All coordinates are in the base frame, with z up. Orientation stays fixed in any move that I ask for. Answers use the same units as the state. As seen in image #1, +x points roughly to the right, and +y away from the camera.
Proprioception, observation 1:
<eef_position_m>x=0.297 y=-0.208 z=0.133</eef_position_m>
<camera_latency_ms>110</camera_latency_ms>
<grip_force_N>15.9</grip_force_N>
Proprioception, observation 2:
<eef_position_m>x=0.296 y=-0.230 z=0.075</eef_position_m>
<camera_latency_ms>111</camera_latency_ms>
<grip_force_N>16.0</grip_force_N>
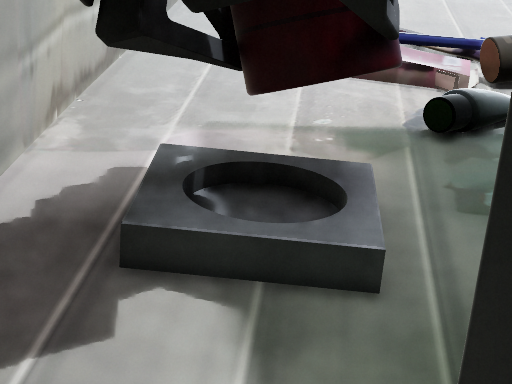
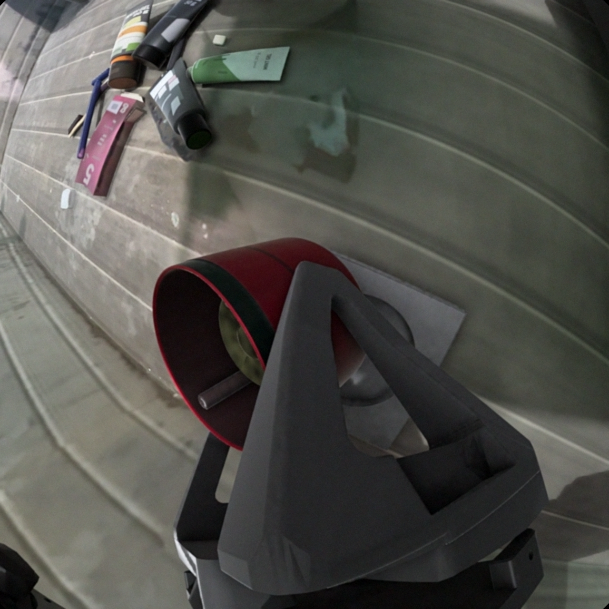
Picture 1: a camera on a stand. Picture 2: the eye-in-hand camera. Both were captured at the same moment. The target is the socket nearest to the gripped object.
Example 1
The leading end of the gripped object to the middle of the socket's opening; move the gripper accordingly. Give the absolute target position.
x=0.276 y=-0.257 z=0.034
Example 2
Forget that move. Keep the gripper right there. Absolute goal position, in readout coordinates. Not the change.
x=0.296 y=-0.230 z=0.075
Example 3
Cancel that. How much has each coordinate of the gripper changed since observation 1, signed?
x=-0.001 y=-0.022 z=-0.058
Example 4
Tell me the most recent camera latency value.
111 ms
